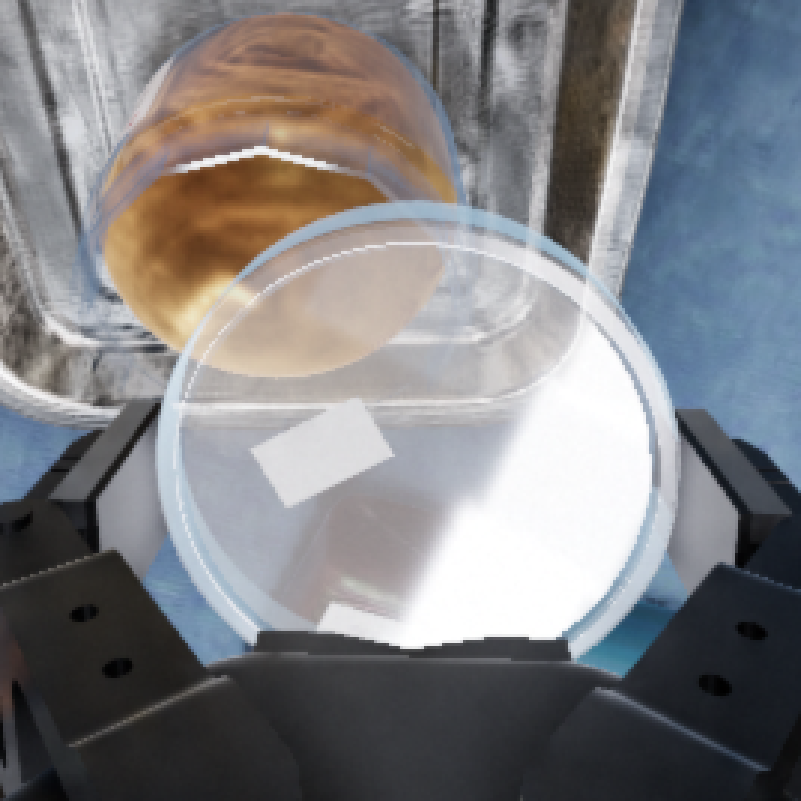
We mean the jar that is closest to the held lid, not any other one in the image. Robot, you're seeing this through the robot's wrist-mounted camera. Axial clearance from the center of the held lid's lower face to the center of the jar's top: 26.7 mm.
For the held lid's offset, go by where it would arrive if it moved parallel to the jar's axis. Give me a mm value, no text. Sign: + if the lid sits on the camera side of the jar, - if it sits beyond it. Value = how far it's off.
-3
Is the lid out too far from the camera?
Yes
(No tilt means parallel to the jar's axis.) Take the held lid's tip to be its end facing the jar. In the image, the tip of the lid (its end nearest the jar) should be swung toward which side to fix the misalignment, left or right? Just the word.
left
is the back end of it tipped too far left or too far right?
left
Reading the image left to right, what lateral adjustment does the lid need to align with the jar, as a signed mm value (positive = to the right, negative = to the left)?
-27 mm
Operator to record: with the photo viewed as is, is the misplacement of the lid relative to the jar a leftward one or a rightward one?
Rightward
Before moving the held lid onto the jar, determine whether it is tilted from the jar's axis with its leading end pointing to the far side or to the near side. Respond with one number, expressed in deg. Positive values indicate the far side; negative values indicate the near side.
21
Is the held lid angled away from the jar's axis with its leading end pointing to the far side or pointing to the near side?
far side
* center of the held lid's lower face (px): (414, 437)
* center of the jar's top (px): (272, 322)
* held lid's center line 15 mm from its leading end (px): (413, 479)
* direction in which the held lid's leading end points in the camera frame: [0.06, -0.21, 0.97]
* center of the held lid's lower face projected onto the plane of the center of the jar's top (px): (408, 339)
